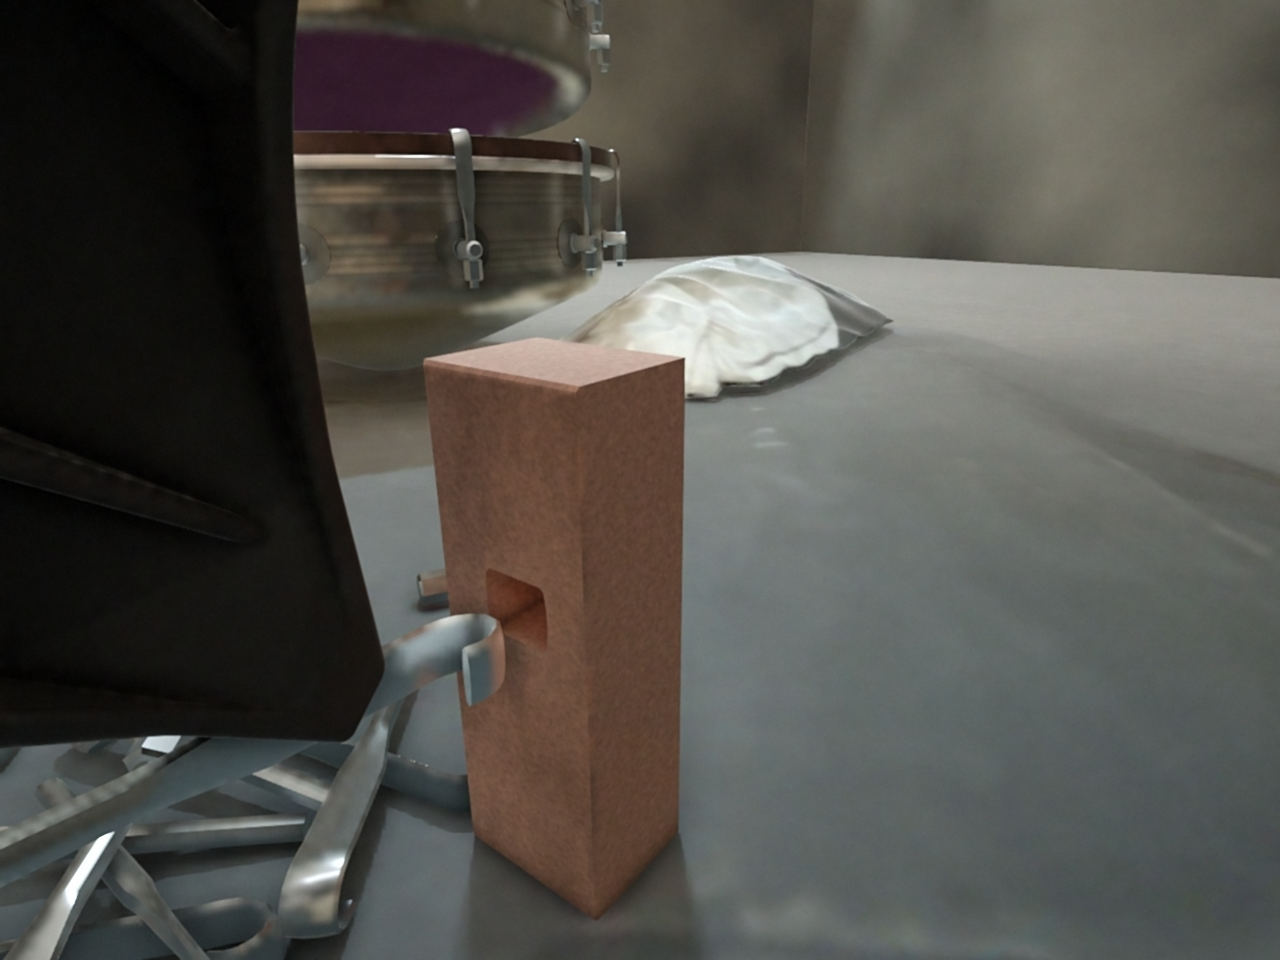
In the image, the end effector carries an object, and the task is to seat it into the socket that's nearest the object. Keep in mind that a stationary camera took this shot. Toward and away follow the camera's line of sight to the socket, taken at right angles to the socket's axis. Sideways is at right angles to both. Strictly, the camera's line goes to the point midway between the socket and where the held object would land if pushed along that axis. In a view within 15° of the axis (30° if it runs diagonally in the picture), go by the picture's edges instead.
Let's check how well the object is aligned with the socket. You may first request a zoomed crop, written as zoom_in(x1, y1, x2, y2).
zoom_in(190, 510, 640, 960)
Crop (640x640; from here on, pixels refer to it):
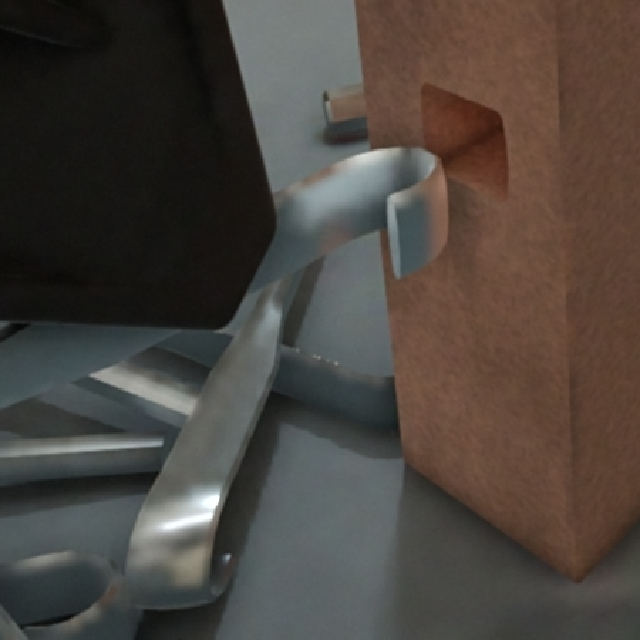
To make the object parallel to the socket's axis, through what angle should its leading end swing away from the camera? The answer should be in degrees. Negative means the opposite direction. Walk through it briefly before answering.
Leading end at [437, 188]
30 mm back along its center line: [195, 308]
If it were straight, that would be at [207, 324]
The difference has a component of 3.9 px away from the camera
At about 4.07 px/mm, that's 3.9 / 4.07 = 1.0 mm
Its back end leans asin(1.0 / 30) = 2° that way, so its leading end points towards the camera
So: 2
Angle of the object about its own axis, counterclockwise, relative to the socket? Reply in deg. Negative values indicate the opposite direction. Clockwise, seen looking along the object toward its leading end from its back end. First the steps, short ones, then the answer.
Across its leading end, its midline runs from [434, 148] to [440, 227]
Matched to the socket, that would run from [435, 148] to [439, 227]
So it's rolled about 1° counterclockwise
So: 1
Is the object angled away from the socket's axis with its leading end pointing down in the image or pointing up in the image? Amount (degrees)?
Down, 4 deg
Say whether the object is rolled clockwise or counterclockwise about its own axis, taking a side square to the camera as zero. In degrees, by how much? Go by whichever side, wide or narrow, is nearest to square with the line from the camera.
Clockwise, 35 deg
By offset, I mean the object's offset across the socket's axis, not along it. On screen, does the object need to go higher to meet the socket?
Yes
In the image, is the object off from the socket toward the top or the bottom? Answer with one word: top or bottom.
bottom
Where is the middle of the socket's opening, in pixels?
[463, 141]
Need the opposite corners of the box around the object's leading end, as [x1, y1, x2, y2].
[417, 144, 458, 232]
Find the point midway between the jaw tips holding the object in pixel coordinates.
[231, 253]
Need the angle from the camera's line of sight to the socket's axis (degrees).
55 deg
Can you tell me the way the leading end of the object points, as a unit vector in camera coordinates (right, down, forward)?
[0.66, -0.23, 0.72]
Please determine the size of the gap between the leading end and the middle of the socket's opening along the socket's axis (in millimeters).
5.5 mm
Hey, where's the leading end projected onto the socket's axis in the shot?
[429, 161]
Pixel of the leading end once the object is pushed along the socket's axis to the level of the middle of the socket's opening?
[471, 168]
